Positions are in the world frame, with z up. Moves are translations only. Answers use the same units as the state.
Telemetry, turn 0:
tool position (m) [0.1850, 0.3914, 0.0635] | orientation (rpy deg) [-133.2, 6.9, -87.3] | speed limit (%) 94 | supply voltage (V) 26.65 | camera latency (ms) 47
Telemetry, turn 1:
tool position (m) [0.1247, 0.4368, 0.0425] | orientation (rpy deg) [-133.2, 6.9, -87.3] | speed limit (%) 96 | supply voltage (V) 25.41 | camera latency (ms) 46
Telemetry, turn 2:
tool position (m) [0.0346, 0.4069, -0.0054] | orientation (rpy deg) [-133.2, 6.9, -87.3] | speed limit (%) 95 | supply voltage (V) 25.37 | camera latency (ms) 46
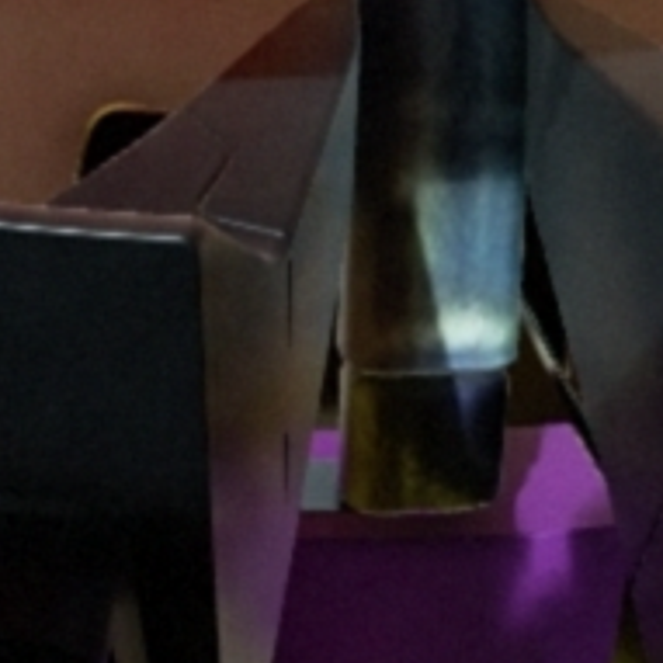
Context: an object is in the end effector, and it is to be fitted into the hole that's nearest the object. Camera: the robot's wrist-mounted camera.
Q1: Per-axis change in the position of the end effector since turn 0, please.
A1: [-0.1504, 0.0155, -0.0689]
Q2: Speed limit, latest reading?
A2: 95%
